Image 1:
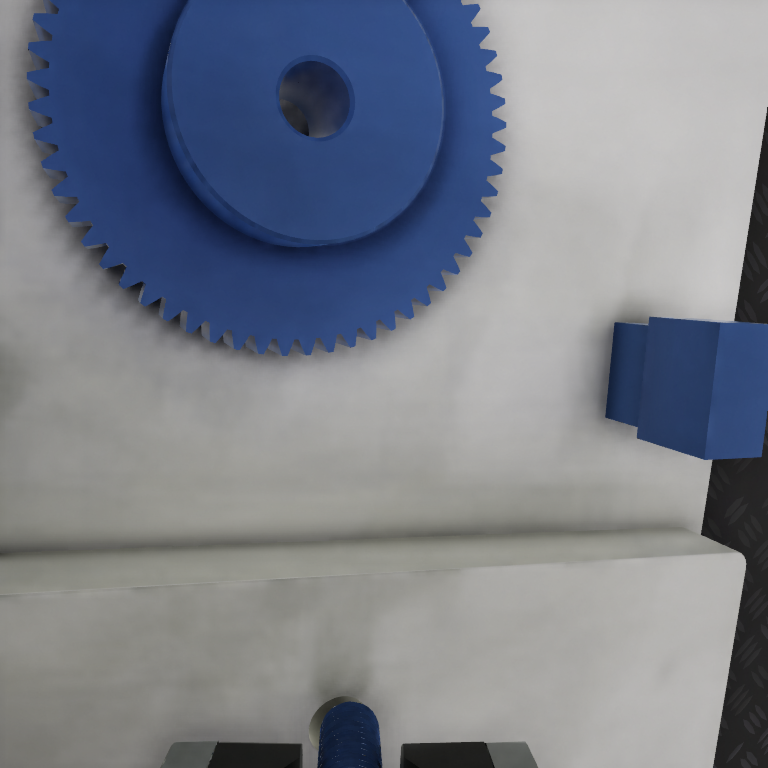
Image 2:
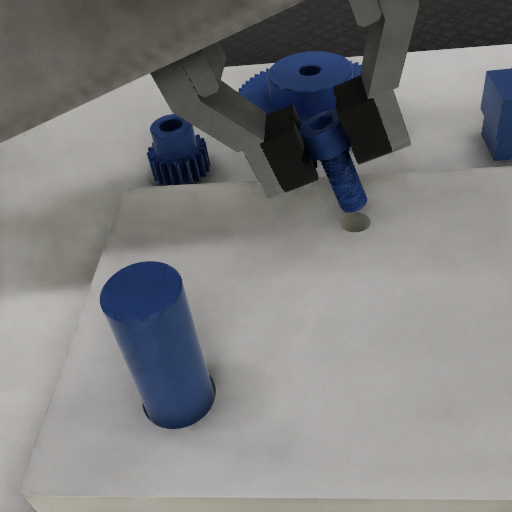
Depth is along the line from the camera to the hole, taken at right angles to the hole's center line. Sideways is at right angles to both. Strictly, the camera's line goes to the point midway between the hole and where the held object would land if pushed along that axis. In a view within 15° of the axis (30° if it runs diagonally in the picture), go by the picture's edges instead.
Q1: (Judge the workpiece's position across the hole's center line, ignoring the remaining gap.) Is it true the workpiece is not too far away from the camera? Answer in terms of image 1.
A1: Yes
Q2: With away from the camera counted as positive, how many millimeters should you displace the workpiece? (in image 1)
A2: 2 mm
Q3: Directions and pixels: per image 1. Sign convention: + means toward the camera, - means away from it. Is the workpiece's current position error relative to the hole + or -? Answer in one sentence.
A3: The error is +.
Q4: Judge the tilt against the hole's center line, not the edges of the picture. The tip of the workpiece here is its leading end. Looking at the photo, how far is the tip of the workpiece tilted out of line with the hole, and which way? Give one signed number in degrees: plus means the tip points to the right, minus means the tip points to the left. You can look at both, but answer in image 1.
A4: 13°
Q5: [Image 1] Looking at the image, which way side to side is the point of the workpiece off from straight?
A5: Right
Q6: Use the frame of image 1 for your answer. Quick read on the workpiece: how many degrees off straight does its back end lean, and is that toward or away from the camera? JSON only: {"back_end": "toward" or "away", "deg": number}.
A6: {"back_end": "toward", "deg": 14}
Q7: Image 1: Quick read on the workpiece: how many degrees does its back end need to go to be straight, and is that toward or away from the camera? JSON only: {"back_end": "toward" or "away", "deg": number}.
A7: {"back_end": "away", "deg": 14}
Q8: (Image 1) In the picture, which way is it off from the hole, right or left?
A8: right
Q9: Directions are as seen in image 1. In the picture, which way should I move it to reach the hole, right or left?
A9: left
